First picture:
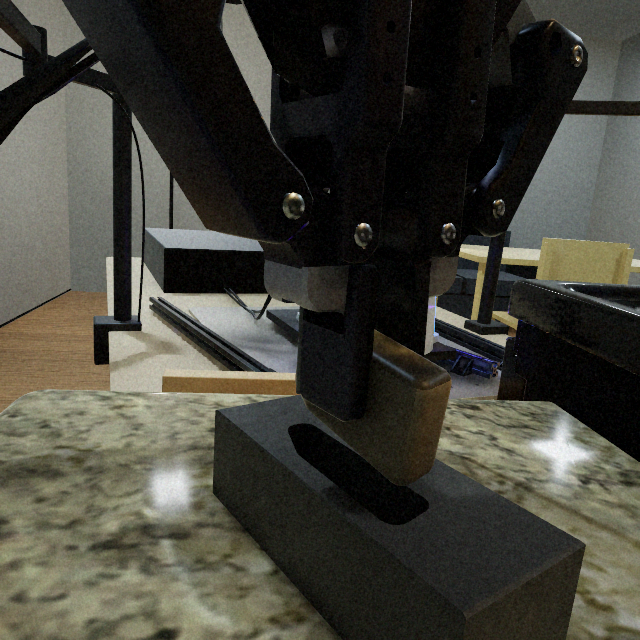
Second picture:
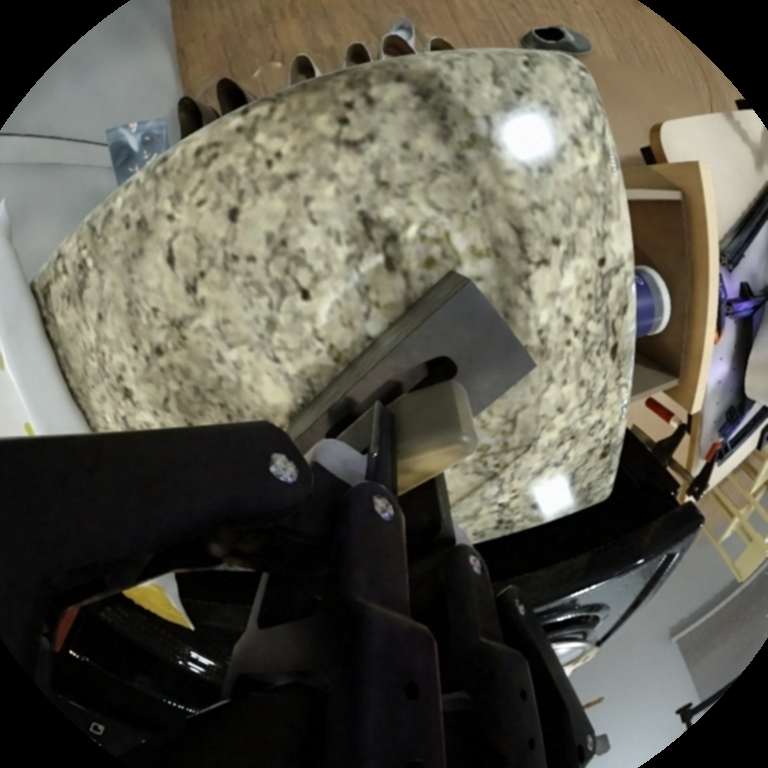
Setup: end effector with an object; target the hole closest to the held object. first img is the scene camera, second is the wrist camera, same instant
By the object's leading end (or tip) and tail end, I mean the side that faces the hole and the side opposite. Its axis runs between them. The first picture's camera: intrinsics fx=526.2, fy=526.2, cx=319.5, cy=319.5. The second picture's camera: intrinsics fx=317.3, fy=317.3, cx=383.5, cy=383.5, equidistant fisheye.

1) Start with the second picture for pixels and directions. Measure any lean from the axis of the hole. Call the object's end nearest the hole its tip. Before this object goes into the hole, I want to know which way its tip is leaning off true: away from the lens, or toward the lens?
Toward the lens
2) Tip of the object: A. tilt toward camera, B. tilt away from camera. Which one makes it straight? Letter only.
B
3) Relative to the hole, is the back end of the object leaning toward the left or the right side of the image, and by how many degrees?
Toward the left side, 6 degrees
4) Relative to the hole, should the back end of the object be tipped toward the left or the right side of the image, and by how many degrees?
Toward the right side, 6 degrees
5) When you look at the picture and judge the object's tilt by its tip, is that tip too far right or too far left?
The tip is too far right.
